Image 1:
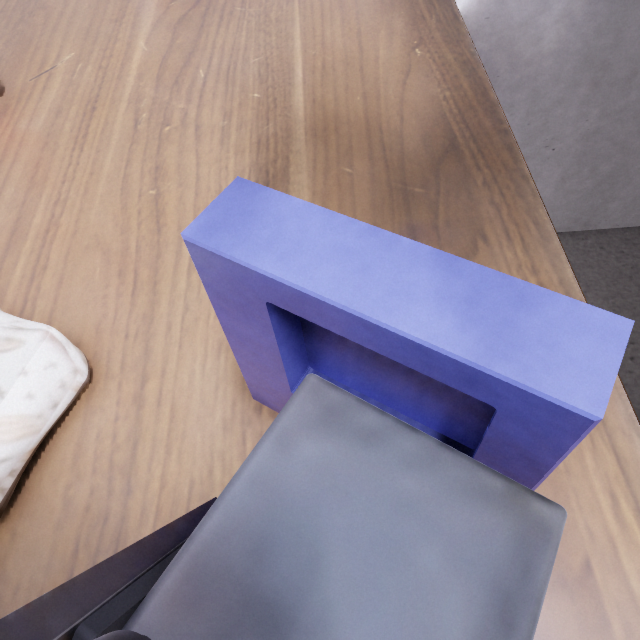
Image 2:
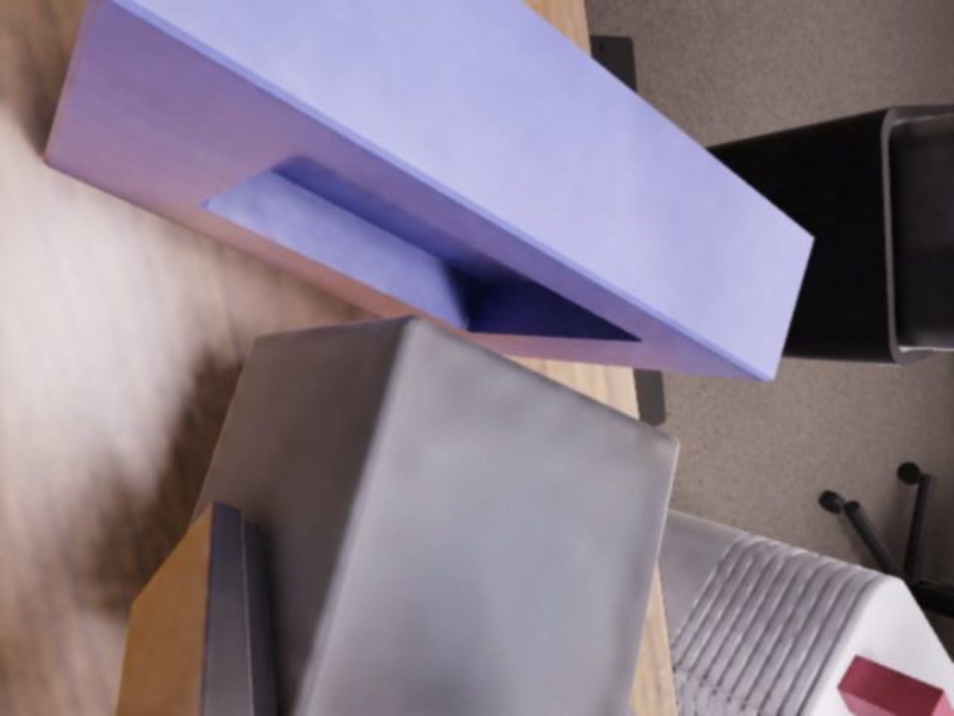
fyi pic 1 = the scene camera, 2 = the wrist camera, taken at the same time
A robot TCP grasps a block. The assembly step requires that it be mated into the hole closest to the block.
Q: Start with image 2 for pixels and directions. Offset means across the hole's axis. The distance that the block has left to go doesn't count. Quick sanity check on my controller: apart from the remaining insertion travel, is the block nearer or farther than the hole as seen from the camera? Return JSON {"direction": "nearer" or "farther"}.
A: {"direction": "farther"}
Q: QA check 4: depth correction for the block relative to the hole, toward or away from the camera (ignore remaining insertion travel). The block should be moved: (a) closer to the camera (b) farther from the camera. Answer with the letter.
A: a
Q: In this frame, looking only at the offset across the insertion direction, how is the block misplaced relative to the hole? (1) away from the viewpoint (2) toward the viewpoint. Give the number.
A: 1
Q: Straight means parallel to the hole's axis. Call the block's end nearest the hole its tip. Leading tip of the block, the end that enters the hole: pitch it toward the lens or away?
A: Toward the lens
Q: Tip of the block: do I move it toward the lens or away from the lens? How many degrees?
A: Toward the lens, 5°
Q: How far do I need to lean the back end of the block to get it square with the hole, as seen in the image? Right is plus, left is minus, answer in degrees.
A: -4°
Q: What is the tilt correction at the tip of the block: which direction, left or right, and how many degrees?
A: Right, 4°
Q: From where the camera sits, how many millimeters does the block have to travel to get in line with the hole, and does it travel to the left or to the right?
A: 13.9 mm, to the left
